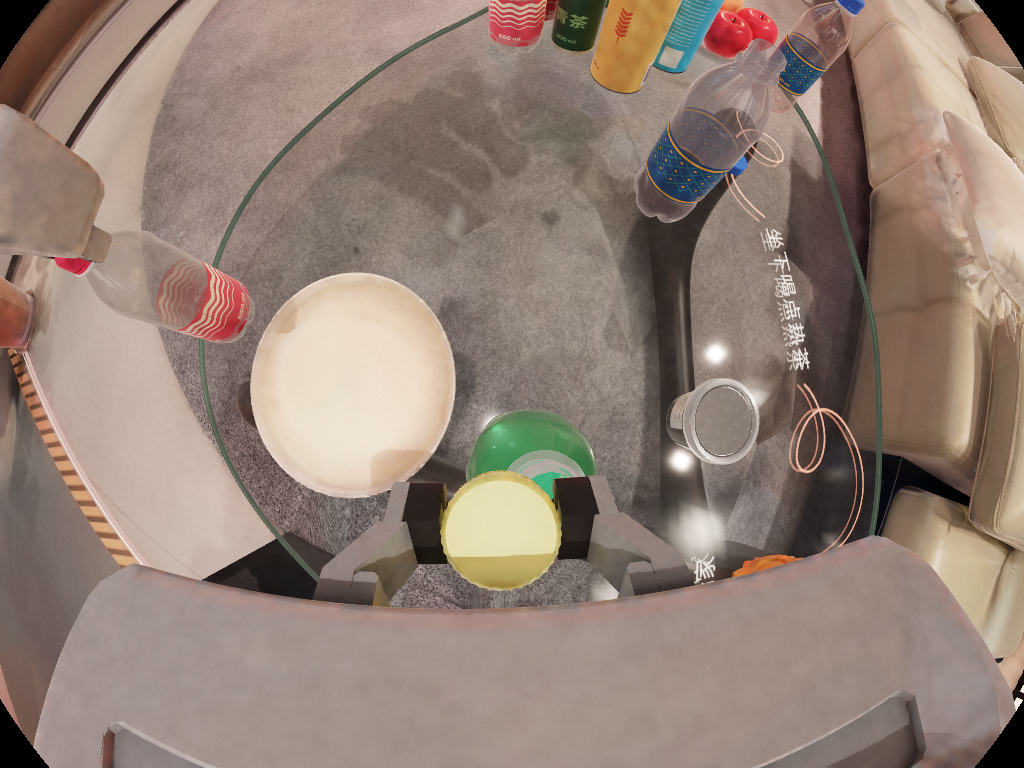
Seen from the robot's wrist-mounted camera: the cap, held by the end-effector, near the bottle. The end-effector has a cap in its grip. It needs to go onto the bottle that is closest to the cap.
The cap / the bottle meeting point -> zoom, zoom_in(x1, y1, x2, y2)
zoom_in(410, 320, 680, 590)
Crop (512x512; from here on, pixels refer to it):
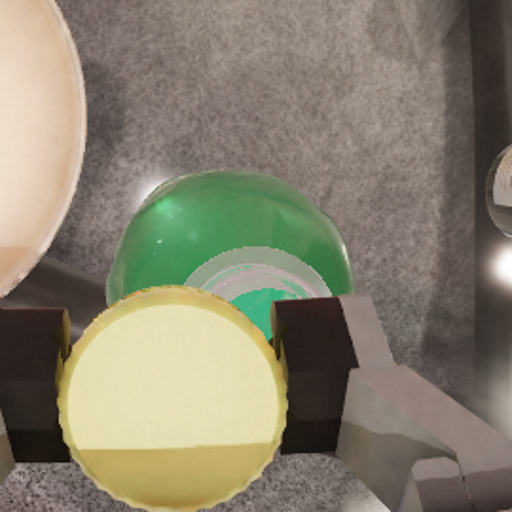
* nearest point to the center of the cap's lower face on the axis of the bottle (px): (279, 370)
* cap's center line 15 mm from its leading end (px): (172, 402)
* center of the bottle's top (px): (266, 350)
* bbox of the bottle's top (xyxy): [192, 277, 339, 420]
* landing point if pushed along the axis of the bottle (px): (171, 363)
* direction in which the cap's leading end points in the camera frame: [-0.03, 0.18, 0.98]

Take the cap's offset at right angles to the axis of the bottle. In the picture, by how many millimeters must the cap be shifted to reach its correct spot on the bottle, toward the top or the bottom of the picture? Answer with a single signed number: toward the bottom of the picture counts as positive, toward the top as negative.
-2.1 mm

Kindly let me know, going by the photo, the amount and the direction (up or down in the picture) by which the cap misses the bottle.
Down, 2.1 mm

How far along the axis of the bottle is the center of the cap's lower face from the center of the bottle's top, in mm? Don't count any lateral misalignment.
Can't tell exactly when looking along the axis: probably 7 to 21 mm. A look from the side would settle it.
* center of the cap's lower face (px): (172, 385)
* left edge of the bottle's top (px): (191, 351)

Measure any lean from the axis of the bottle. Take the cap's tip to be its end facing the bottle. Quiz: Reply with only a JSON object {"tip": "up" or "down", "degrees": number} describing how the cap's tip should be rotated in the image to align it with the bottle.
{"tip": "up", "degrees": 6}

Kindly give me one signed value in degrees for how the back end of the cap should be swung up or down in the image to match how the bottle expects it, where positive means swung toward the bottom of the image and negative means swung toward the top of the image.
+6°
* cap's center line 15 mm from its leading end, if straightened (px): (174, 414)
